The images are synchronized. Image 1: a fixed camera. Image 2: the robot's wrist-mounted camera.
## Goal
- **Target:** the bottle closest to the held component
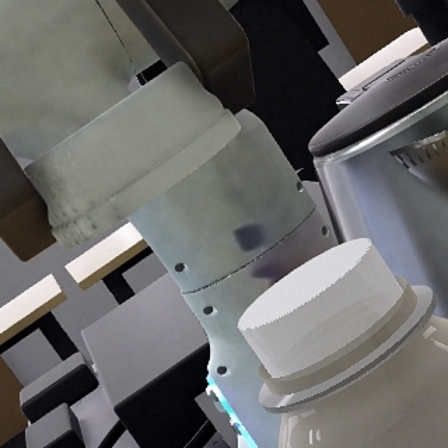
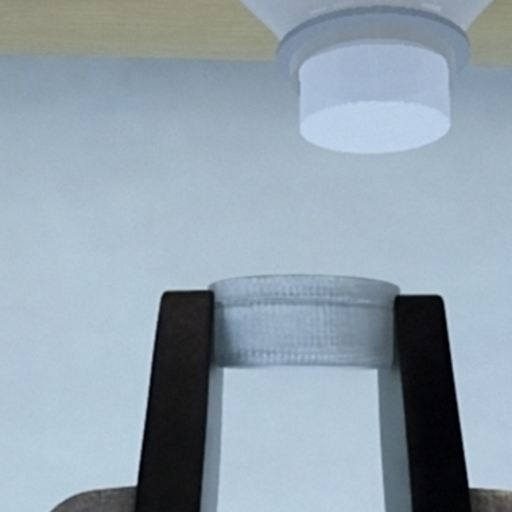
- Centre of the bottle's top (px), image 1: (303, 282)
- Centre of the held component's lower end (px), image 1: (153, 188)
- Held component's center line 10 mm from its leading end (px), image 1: (108, 124)
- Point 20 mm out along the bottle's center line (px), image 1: (224, 162)
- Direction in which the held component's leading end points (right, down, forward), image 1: [0.55, 0.80, 0.22]
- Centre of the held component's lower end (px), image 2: (304, 288)
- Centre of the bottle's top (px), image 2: (374, 130)
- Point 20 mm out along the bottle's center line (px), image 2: (378, 263)
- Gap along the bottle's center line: 23 mm
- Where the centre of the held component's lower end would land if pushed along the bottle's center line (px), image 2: (303, 140)
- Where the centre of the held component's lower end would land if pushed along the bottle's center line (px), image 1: (248, 329)
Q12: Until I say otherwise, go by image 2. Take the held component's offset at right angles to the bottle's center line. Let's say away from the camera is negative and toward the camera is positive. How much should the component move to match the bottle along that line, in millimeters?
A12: +4 mm
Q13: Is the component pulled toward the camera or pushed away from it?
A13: pushed
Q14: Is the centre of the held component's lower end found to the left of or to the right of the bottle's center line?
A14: Left
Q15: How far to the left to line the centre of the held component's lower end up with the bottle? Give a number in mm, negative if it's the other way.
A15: -11
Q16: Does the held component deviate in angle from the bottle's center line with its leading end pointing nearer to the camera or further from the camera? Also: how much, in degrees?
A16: Nearer, 0.6°
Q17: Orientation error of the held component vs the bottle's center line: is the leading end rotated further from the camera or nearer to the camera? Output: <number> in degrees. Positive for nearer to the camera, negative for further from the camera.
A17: 0.6
